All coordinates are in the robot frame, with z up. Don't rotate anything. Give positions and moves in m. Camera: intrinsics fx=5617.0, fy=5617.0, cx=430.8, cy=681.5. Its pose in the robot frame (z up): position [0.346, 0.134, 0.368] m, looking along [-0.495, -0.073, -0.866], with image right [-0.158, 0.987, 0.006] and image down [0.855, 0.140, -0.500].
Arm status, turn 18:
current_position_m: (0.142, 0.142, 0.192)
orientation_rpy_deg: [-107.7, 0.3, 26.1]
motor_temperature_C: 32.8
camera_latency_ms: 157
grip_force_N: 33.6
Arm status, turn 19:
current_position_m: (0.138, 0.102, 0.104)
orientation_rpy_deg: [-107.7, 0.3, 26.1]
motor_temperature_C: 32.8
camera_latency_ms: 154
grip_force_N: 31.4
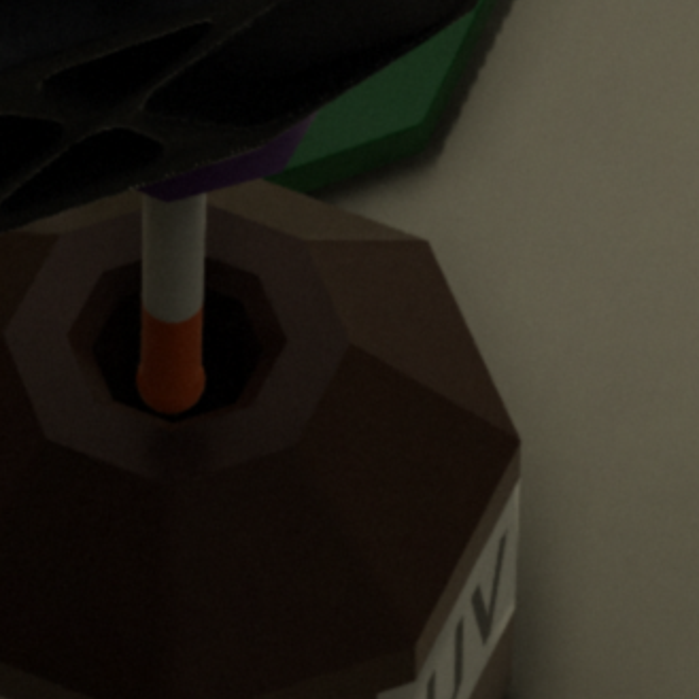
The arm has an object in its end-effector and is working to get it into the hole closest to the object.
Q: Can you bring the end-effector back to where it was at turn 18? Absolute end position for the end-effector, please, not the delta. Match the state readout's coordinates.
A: (0.142, 0.142, 0.192)
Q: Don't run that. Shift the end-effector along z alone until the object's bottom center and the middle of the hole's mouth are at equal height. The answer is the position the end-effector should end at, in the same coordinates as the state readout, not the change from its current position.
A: (0.138, 0.102, 0.102)
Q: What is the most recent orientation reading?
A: [-107.7, 0.3, 26.1]
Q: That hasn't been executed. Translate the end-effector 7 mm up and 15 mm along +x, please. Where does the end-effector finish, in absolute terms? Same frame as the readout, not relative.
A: (0.153, 0.102, 0.111)
